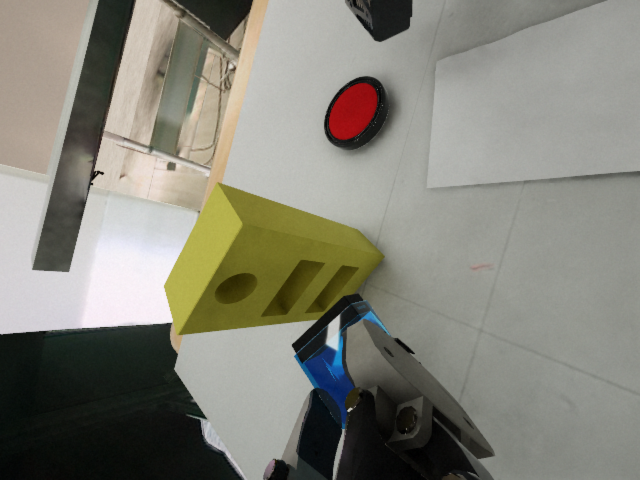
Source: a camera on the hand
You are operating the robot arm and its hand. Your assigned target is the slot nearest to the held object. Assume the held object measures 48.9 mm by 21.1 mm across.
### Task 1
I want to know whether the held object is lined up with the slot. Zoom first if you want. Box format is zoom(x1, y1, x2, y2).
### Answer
zoom(190, 210, 360, 380)
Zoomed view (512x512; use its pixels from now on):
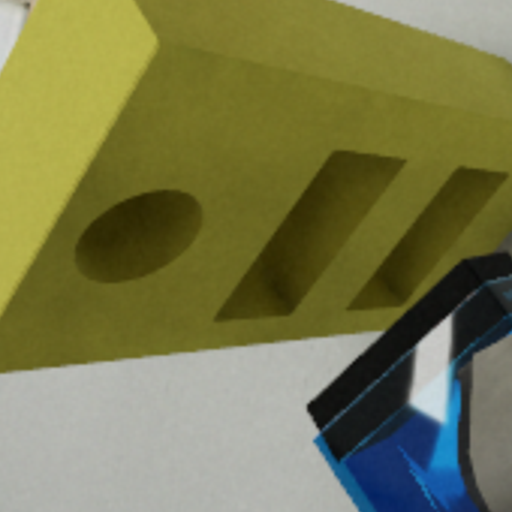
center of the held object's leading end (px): (403, 326)
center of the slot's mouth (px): (310, 240)
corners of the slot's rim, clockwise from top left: (334, 149), (408, 159), (290, 315), (210, 322)
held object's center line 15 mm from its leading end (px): (448, 394)
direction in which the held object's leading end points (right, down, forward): [-0.55, -0.72, 0.43]
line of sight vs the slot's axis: 60°
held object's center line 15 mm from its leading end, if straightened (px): (447, 391)
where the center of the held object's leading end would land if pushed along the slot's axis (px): (321, 206)
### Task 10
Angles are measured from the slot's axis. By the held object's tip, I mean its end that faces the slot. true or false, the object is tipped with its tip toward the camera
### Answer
true
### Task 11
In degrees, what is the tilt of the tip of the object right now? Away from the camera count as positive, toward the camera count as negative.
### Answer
-10°
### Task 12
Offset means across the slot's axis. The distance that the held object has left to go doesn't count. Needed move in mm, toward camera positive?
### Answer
-9.1 mm
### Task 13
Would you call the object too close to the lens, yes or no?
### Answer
Yes
